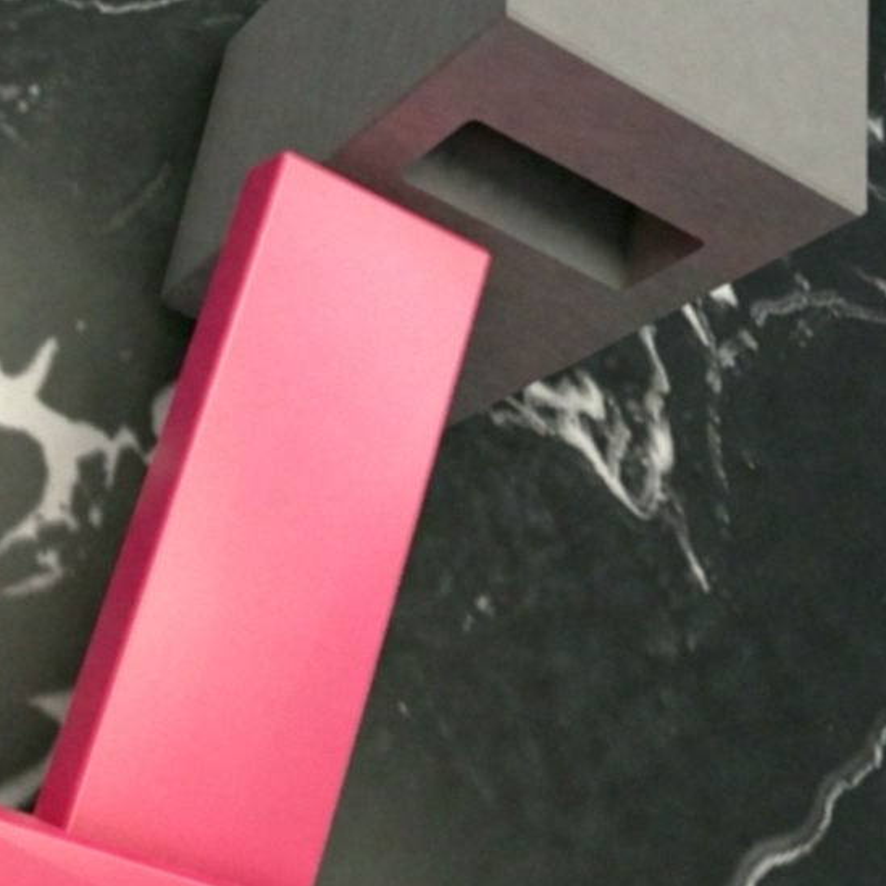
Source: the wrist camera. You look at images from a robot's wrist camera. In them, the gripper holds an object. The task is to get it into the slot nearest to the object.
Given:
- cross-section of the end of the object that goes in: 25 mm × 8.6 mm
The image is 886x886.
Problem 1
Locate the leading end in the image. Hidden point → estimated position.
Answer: (371, 209)
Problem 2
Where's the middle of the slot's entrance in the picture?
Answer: (551, 210)
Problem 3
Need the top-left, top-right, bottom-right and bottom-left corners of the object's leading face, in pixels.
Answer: (247, 167), (286, 146), (495, 252), (448, 266)
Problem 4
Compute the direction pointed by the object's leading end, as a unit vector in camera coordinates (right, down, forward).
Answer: [0.31, -0.91, 0.27]
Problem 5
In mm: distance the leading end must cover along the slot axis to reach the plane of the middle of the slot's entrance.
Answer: 4.8 mm
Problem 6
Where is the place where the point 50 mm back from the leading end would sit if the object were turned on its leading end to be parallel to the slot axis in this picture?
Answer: (279, 684)
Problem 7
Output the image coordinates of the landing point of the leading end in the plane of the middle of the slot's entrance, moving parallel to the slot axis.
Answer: (378, 171)
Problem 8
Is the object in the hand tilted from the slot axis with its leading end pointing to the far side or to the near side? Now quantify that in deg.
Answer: near side, 12°
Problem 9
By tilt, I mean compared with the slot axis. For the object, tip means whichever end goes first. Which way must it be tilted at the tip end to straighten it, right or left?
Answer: left
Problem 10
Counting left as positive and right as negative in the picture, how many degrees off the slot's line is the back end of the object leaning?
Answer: 7°
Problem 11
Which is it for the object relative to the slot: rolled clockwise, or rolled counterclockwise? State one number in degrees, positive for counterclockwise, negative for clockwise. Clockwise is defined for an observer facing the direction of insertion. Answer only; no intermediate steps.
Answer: -1
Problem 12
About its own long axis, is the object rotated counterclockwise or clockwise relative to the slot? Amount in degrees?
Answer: clockwise, 1°
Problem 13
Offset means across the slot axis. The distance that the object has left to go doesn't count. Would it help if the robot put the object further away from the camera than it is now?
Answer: Yes
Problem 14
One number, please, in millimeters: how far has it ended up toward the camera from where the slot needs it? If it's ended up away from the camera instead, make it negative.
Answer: +2.3 mm
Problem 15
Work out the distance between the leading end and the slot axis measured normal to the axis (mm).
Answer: 18.0 mm
